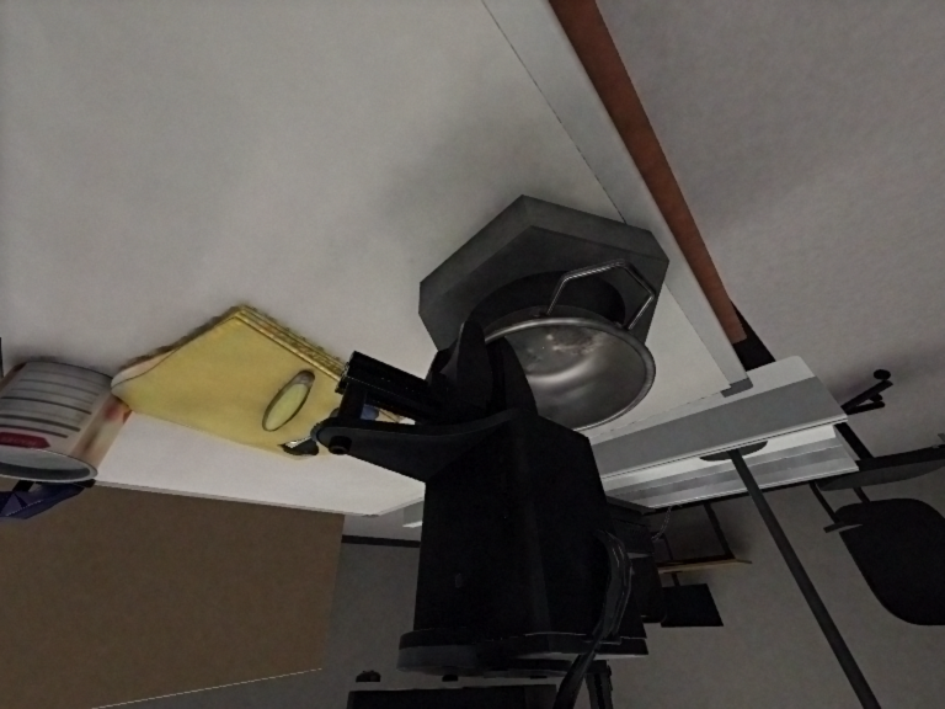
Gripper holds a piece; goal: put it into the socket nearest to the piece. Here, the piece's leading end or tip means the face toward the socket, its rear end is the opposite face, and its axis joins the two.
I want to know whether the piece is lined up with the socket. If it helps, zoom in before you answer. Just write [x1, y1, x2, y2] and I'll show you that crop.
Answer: [380, 190, 690, 500]
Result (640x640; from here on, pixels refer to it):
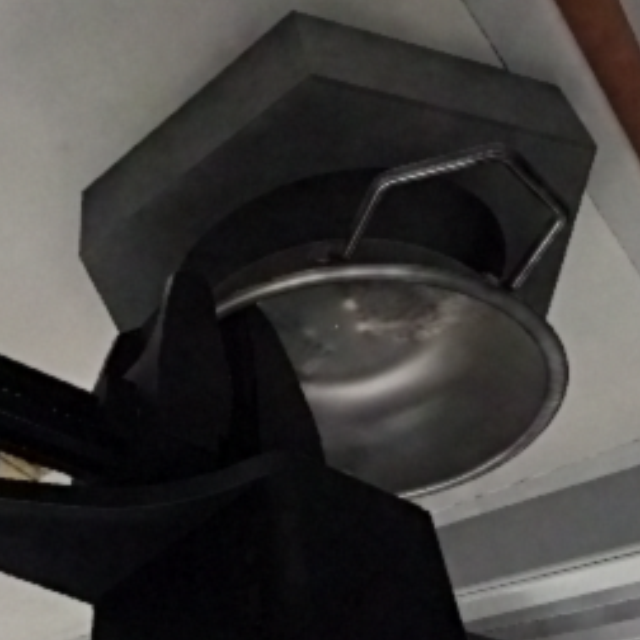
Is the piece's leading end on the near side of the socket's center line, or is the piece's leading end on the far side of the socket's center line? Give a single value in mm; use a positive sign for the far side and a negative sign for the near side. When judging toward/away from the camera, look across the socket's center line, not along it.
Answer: +5
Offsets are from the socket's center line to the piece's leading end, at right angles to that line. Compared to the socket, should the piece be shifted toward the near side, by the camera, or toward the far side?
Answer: Toward the near side, 5 mm.
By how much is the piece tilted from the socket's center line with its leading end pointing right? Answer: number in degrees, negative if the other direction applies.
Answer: +5
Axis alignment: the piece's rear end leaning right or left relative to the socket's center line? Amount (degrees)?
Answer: left, 5°
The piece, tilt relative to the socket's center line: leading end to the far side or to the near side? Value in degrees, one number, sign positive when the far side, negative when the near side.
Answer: +5
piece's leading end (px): [333, 324]
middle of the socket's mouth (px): [334, 299]
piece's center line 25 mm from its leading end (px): [342, 401]
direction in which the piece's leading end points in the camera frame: [0.04, -0.77, 0.64]
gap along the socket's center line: 5 mm
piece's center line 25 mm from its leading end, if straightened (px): [352, 404]
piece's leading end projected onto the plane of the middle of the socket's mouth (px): [330, 311]
